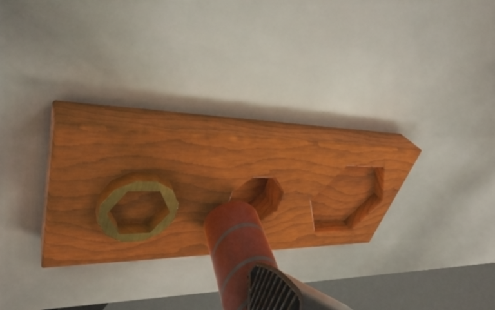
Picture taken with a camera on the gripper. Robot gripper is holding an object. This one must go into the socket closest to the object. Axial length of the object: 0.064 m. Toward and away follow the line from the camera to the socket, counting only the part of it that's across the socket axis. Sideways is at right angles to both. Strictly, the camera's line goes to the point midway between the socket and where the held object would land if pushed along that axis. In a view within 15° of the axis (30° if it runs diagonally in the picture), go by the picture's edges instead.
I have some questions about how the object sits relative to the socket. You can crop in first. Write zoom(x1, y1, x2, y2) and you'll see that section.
zoom(110, 80, 340, 310)
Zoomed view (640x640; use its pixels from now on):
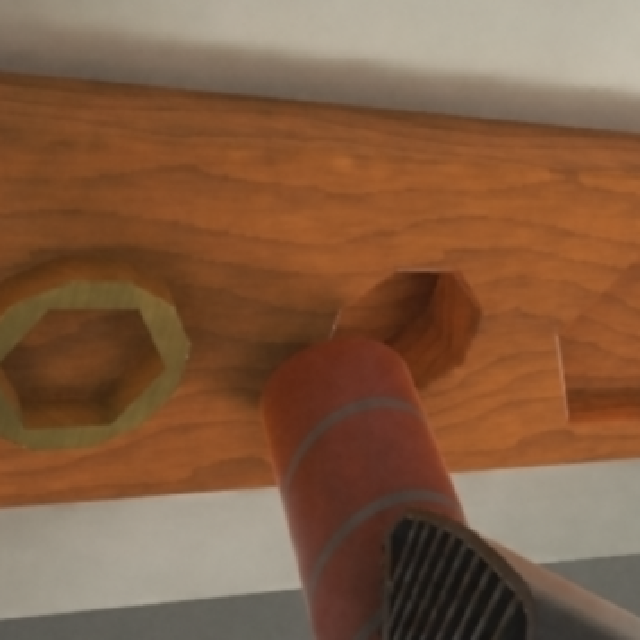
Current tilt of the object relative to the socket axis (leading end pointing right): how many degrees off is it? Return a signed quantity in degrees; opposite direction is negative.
7
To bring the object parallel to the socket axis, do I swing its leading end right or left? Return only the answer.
Left
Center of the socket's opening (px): x=403, y=338
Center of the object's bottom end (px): x=334, y=390
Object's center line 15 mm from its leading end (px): x=356, y=463
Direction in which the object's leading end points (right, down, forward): [-0.25, -0.58, 0.77]
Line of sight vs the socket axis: 48°
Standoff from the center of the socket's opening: 6.1 mm
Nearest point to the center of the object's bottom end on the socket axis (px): x=418, y=363
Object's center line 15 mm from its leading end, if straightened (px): x=369, y=458
